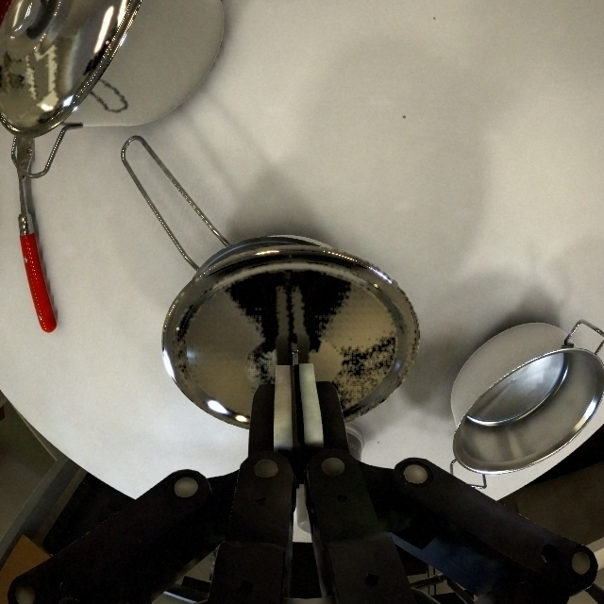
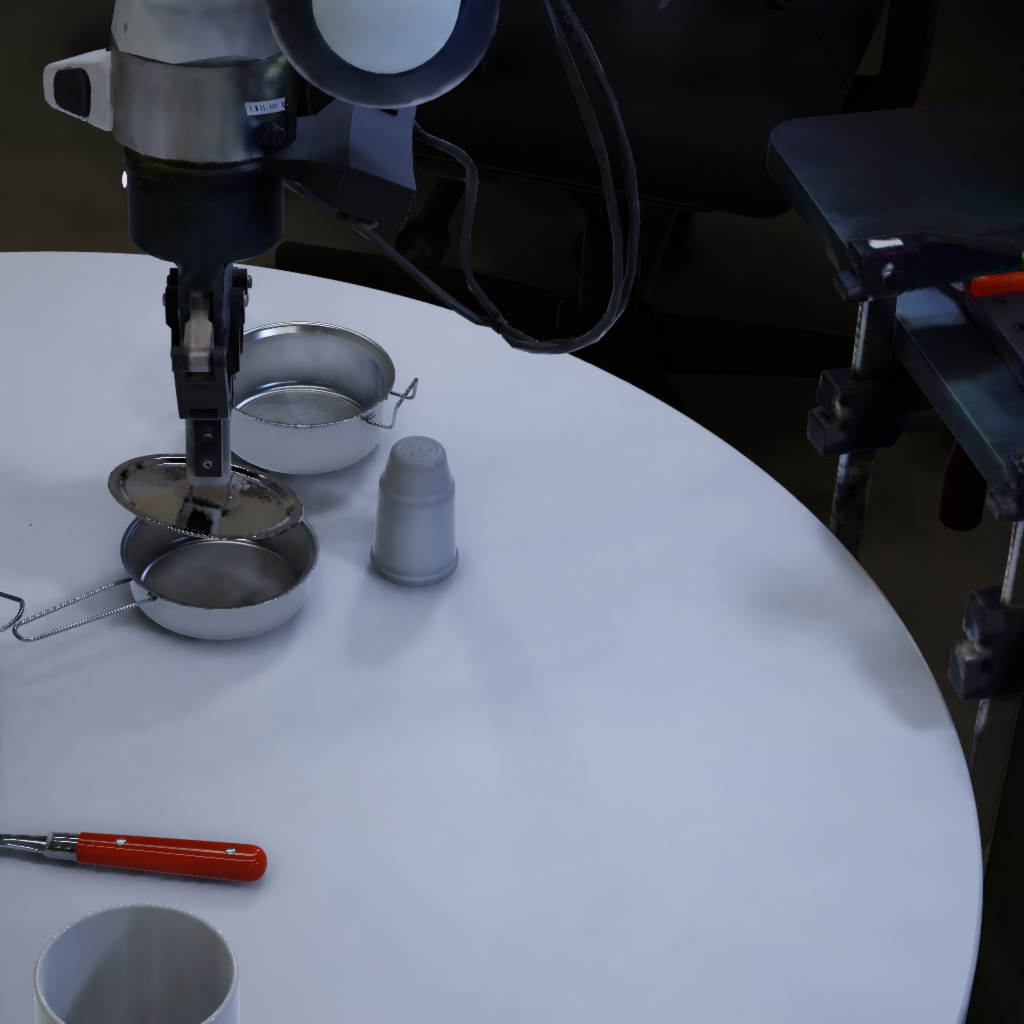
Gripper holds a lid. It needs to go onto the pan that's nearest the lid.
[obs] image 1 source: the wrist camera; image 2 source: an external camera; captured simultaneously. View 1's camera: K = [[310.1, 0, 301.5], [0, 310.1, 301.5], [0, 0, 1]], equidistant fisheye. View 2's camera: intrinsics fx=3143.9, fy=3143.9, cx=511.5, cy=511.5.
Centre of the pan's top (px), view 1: [280, 343]
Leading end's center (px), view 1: [300, 363]
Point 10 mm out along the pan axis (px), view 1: [275, 356]
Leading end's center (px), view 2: [207, 497]
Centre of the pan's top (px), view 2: [220, 547]
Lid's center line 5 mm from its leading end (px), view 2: [209, 488]
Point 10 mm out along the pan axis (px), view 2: [220, 532]
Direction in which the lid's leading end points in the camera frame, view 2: [-0.19, 0.90, 0.39]
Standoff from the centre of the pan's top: 21.8 mm
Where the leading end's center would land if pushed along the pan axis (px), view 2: [208, 532]
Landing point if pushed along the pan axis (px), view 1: [308, 333]

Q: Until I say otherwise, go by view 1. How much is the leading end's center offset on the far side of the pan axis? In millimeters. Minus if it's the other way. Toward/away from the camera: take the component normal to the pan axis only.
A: -10.0

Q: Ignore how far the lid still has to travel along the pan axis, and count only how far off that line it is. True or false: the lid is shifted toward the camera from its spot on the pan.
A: True

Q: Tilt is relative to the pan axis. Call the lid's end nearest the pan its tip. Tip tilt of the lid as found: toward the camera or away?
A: As found, the tip is tilted 5° toward the camera.

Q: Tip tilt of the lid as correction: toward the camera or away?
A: As correction, the tip should be tilted 5° away from the camera.

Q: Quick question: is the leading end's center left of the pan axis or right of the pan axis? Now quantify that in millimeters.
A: 10.5 mm right

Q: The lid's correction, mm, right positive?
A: -10.5 mm

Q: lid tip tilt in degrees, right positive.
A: -15
